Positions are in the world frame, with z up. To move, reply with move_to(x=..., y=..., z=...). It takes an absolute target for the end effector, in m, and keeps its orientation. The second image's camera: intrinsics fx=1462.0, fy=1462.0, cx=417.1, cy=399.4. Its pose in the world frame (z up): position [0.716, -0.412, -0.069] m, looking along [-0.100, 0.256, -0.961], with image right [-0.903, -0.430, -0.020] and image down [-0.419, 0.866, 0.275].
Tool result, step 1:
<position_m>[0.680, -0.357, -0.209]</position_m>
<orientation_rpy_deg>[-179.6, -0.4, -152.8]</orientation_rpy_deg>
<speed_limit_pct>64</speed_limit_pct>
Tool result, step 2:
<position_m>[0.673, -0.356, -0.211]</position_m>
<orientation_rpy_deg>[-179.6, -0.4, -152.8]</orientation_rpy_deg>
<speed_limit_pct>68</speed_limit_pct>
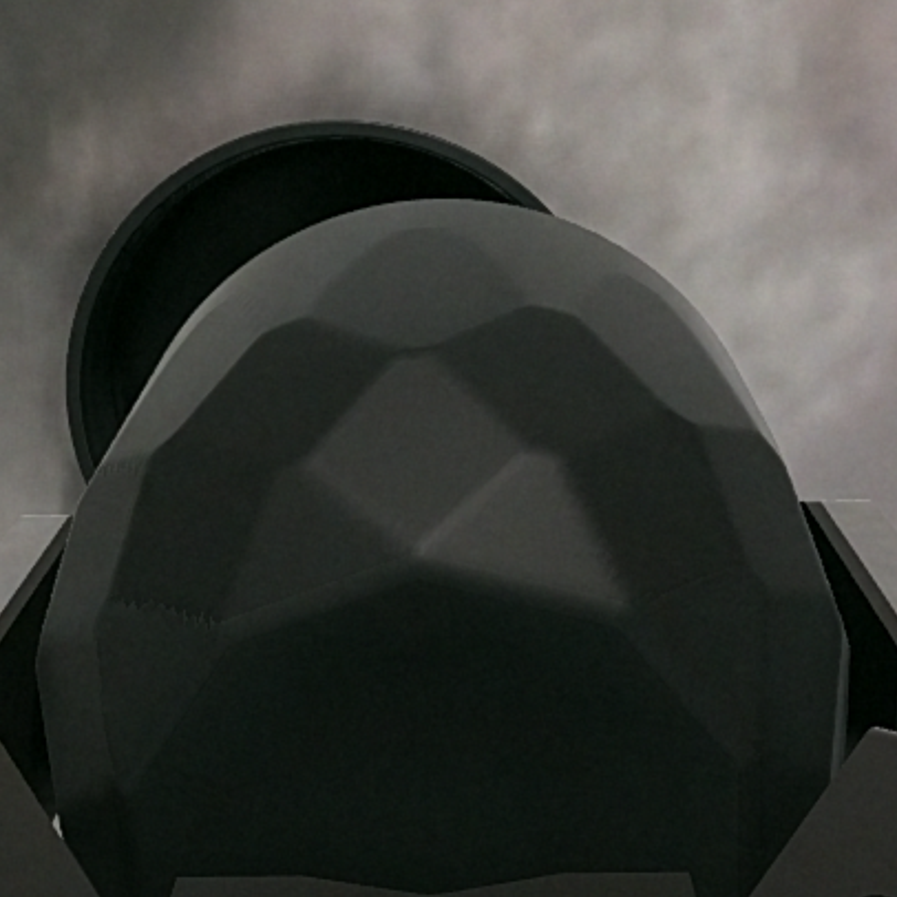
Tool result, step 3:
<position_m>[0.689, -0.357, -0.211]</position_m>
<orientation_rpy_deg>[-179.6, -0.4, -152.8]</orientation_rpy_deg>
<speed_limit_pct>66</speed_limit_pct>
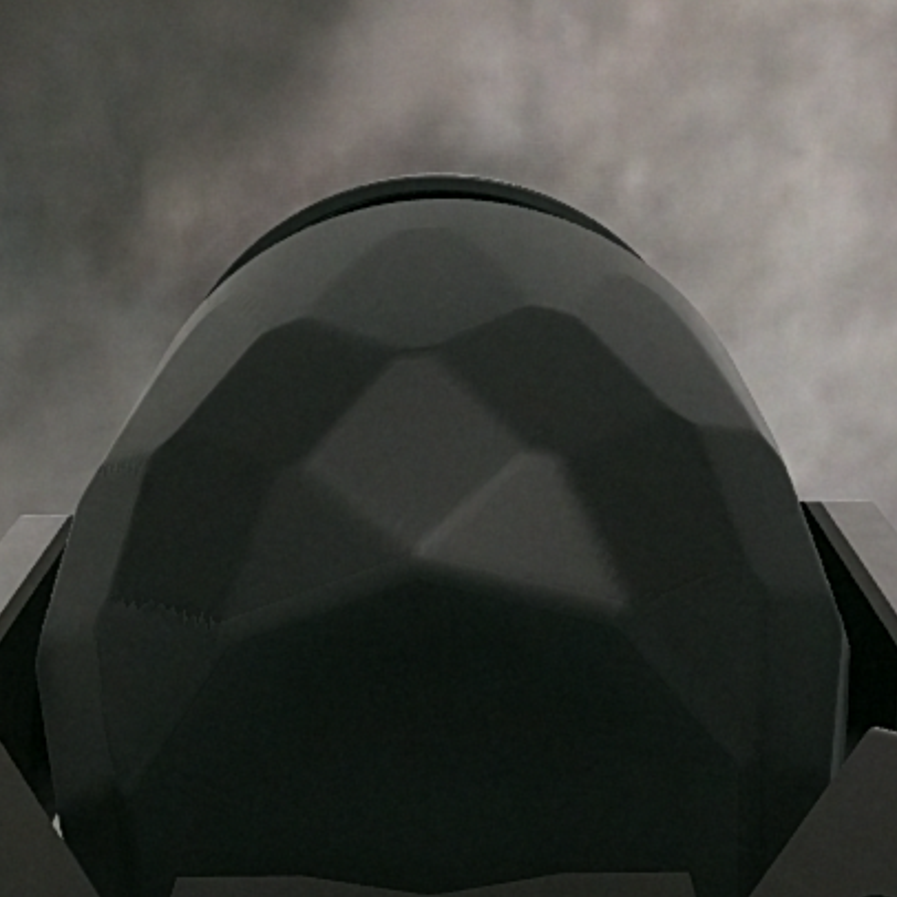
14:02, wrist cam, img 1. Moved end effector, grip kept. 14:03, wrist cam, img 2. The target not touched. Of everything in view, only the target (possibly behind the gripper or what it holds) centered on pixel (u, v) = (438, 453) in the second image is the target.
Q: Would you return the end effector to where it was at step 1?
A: move_to(x=0.680, y=-0.357, z=-0.209)
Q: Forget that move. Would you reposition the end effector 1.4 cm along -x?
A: move_to(x=0.675, y=-0.357, z=-0.211)
